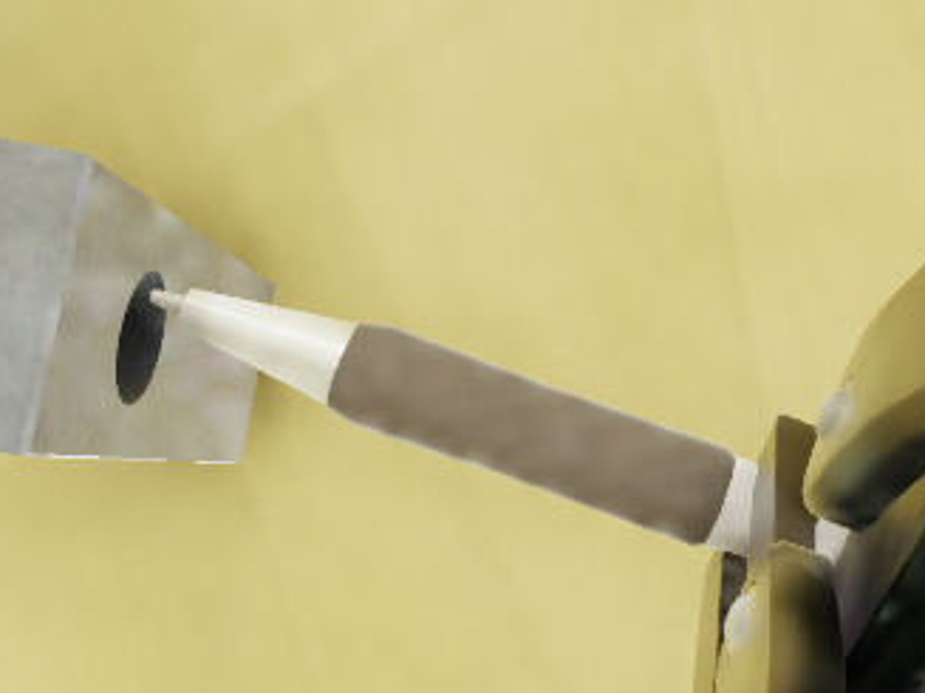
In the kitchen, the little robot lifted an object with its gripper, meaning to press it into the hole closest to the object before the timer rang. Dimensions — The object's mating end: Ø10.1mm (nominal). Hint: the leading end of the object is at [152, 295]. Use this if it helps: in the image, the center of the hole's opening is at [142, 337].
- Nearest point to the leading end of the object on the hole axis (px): [166, 341]
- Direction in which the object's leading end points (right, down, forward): [-0.93, -0.35, -0.13]

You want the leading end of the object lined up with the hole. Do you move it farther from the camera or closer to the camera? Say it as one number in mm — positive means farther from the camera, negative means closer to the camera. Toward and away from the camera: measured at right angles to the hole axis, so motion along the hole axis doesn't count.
6.9
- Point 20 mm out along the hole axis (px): [348, 373]

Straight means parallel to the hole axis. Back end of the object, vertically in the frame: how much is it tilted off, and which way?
10°, down

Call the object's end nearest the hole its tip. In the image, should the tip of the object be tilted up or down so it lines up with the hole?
down
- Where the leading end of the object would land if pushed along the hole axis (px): [127, 291]
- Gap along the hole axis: 2.3 mm
